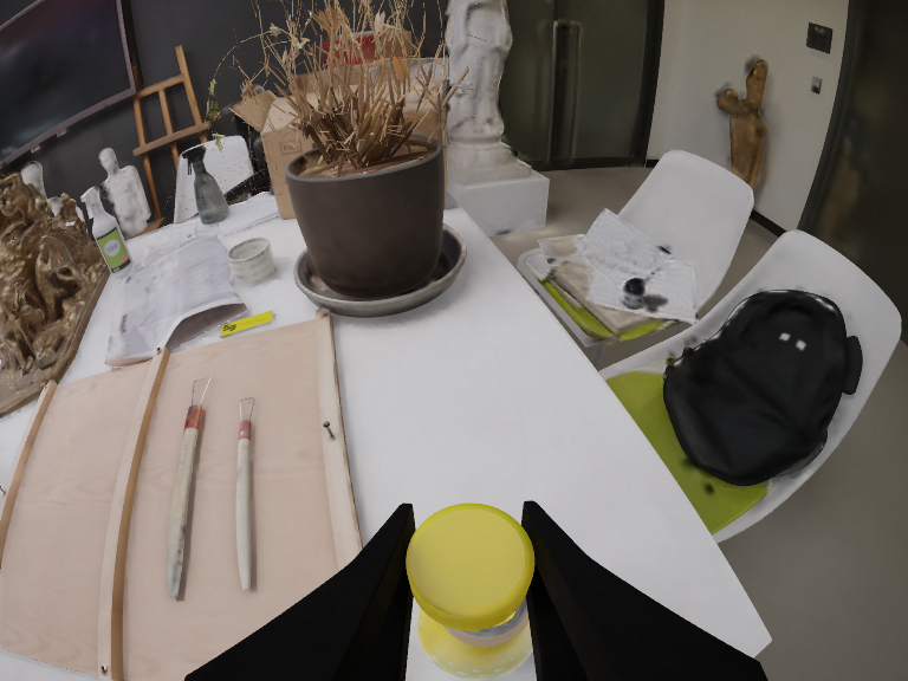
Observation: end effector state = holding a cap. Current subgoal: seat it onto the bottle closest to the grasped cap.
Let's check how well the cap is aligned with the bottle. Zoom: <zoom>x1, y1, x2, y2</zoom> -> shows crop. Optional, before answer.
<zoom>370, 461, 590, 681</zoom>
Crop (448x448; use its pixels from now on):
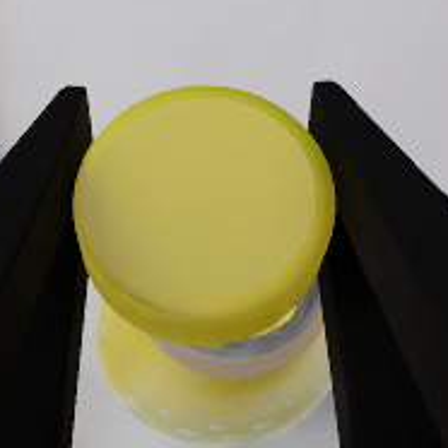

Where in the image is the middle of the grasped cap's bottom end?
(202, 233)

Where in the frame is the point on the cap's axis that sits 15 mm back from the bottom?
(204, 202)

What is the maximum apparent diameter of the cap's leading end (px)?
239 px

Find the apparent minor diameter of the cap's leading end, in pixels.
217 px

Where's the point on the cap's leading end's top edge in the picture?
(200, 128)

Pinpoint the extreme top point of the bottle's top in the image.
(235, 192)

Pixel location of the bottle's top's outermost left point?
(151, 272)

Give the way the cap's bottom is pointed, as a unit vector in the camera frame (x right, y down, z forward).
[0.02, 0.75, 0.66]

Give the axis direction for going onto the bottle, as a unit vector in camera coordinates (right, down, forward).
[0.02, 0.73, 0.68]

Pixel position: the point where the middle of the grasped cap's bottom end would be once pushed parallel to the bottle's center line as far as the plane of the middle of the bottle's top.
(201, 259)

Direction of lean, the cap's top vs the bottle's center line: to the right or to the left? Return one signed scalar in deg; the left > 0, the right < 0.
-0.3

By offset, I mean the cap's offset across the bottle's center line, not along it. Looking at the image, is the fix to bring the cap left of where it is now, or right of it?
The fix is to bring it right.

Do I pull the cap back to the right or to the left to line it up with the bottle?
right

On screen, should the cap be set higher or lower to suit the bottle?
lower

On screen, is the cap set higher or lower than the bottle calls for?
higher

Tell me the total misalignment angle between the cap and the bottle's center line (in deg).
1.5 deg
